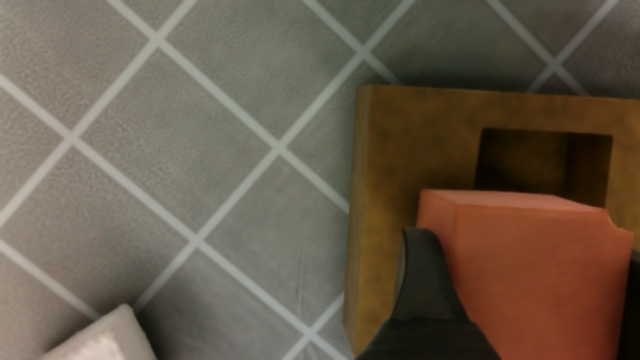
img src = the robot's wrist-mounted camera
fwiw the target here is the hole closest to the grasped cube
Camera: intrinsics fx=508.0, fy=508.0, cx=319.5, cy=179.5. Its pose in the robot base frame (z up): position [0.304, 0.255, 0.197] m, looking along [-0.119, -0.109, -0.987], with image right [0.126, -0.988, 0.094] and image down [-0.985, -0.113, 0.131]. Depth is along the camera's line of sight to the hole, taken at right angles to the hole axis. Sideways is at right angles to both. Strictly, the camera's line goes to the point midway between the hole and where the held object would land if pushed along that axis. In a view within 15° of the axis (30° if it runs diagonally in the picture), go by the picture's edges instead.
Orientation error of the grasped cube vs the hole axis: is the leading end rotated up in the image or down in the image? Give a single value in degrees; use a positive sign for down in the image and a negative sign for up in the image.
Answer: 0
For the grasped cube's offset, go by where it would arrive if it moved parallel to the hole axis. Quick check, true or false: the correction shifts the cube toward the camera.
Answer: False
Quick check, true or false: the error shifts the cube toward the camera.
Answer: True
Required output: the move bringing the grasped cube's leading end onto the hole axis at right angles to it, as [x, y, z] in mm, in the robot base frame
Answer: [16.4, -16.3, 0.0]
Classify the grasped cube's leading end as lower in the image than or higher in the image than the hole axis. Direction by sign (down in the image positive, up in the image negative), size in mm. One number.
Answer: +20.8
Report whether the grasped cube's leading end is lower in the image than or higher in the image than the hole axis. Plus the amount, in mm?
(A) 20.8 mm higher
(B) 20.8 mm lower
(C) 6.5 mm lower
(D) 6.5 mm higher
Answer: B
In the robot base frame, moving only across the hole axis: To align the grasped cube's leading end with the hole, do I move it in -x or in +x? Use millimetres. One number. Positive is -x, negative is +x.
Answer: -16.4
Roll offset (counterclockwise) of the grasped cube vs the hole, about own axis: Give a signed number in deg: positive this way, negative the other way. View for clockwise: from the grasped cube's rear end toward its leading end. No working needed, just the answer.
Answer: -1
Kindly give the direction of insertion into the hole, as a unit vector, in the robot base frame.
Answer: [0.00, 0.00, -1.00]
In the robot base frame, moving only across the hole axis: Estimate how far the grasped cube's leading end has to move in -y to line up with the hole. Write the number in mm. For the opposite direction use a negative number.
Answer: +16.3
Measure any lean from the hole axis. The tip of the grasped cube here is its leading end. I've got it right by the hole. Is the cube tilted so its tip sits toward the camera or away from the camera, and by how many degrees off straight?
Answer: Tip away from the camera, 6°
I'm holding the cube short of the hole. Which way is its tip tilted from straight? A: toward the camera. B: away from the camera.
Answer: B
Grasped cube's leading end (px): x=479, y=256
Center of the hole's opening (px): x=539, y=199
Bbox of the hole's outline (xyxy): [465, 127, 614, 267]
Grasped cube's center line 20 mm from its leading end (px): x=507, y=276
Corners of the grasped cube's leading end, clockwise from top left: x=417, y=186, x=553, y=194, x=540, y=324, x=407, y=316
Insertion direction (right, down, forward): [-0.09, -0.13, 0.99]
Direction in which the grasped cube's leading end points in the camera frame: [0.00, -0.09, 1.00]
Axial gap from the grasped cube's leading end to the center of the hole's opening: 4.3 mm
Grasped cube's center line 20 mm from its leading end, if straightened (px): x=515, y=280
